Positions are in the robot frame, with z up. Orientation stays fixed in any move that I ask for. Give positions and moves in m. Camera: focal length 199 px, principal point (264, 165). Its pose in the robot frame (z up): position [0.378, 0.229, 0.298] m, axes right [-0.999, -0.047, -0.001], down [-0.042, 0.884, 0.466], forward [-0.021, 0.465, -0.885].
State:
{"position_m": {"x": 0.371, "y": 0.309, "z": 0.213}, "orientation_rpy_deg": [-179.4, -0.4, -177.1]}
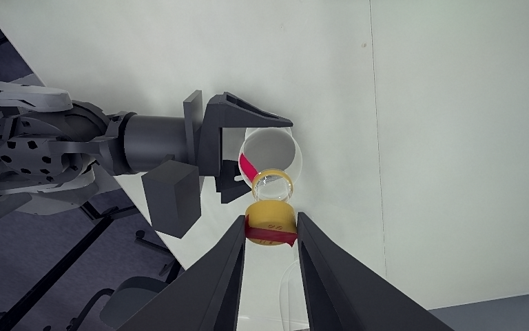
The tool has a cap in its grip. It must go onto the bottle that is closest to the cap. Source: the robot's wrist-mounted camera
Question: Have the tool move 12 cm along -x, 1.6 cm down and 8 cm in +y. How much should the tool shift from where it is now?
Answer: {"x": -0.120, "y": 0.080, "z": -0.016}

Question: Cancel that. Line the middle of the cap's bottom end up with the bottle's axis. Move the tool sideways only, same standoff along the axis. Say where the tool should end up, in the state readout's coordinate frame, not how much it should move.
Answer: {"x": 0.368, "y": 0.314, "z": 0.213}
